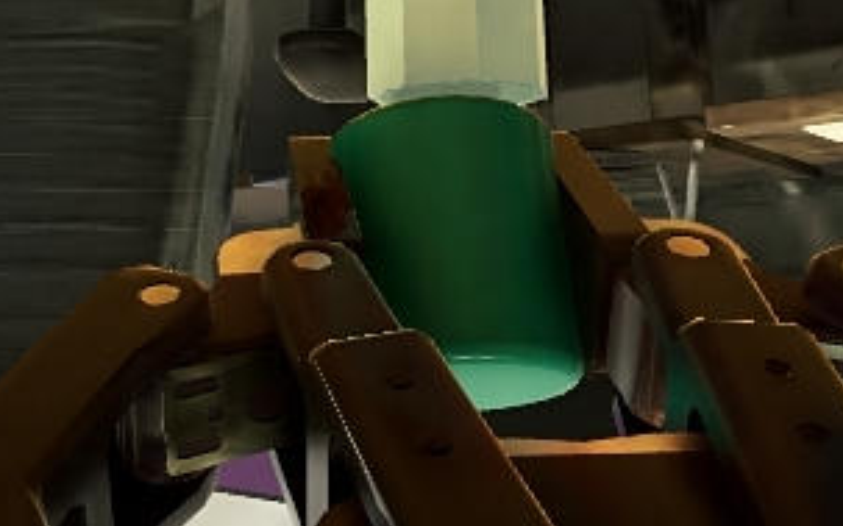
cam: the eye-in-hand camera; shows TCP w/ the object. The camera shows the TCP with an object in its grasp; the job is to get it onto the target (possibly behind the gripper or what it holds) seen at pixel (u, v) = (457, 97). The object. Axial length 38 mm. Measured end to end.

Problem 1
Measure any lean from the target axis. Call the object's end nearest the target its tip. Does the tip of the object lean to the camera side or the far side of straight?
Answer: It leans to the far side, by 17°.
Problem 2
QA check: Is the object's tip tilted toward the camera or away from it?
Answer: The tip is tilted 17° away from the camera.
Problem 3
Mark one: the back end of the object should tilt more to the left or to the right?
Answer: left
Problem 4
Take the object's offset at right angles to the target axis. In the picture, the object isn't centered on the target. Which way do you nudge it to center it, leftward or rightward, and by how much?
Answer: Rightward, 3.5 mm
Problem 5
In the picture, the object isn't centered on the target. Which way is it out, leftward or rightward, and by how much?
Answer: Leftward, 3.5 mm
